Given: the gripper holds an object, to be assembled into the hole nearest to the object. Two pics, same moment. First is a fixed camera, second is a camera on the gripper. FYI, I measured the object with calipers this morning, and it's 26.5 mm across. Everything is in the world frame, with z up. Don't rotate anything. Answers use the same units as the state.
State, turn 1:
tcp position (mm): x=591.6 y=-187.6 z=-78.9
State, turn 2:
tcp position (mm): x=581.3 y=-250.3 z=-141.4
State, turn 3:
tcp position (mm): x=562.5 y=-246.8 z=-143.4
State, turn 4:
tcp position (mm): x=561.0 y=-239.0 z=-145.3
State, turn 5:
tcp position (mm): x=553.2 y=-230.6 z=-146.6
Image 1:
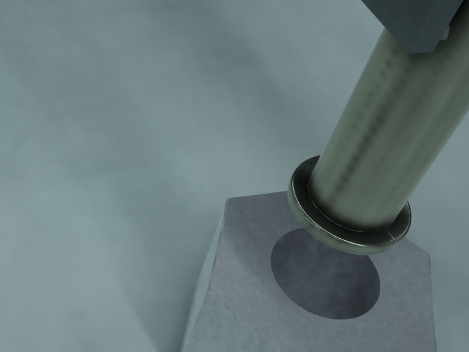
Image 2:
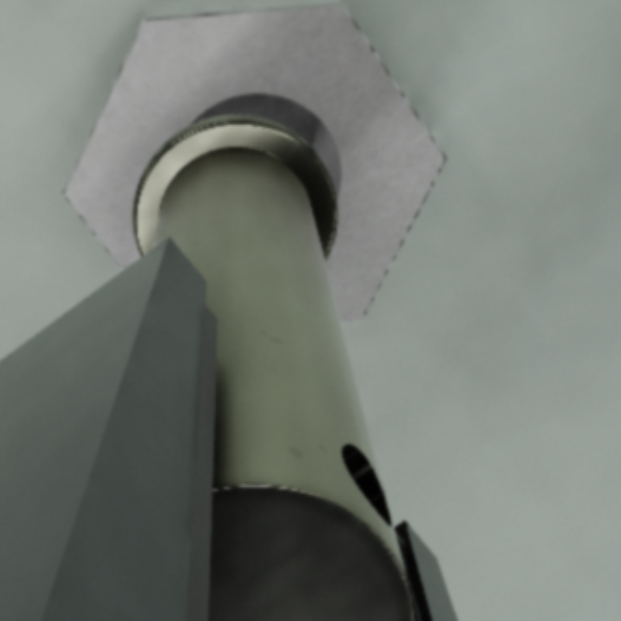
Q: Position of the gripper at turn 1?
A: x=591.6 y=-187.6 z=-78.9
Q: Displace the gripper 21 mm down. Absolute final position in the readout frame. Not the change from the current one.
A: x=553.2 y=-230.6 z=-167.6
